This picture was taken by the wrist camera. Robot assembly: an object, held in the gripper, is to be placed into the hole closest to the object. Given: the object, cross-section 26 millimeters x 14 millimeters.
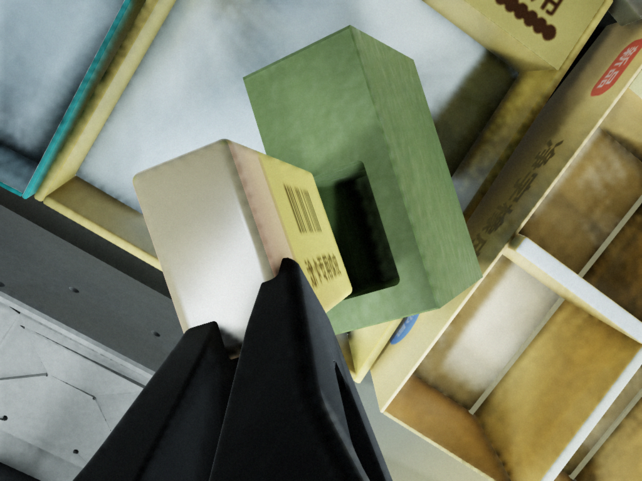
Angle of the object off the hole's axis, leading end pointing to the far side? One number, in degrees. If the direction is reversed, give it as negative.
+15
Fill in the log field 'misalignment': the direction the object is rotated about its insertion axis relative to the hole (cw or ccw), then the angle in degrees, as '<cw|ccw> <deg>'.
ccw 2
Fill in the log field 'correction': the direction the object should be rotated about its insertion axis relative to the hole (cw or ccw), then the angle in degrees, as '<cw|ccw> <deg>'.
cw 2
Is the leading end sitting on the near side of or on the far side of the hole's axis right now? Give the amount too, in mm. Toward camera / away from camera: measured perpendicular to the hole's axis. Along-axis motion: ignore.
3 mm to the far side
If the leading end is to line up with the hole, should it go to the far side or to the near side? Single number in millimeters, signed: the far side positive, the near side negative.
-3
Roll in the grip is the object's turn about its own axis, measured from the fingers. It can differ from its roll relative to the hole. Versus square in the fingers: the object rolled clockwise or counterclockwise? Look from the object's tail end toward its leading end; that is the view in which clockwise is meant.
counterclockwise
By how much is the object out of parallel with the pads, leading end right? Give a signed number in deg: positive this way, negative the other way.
0
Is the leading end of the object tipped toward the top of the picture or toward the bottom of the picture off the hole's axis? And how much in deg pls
1° down
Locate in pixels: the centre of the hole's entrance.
(347, 232)
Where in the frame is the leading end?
(301, 242)
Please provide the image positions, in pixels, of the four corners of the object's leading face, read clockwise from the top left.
(248, 194), (311, 170), (354, 292), (290, 314)
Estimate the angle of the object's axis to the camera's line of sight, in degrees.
12
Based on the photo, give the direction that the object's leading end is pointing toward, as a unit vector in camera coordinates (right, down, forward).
[0.18, -0.03, 0.98]
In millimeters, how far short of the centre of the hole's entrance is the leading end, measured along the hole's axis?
18 mm
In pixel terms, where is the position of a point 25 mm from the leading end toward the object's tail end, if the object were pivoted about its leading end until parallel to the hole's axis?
(232, 256)
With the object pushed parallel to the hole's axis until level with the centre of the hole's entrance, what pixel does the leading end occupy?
(337, 235)
